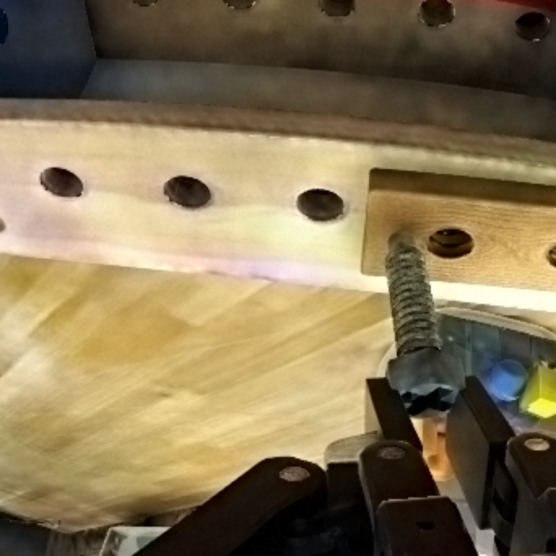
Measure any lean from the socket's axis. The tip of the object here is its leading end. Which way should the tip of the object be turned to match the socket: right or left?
Right
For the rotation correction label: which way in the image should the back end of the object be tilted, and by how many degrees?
Left, 8°
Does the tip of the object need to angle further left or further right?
Further right
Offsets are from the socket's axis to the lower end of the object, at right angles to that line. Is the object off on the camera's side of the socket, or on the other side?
the camera's side
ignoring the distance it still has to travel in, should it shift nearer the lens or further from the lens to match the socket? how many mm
further from the lens, 6.3 mm
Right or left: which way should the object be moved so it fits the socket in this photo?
right
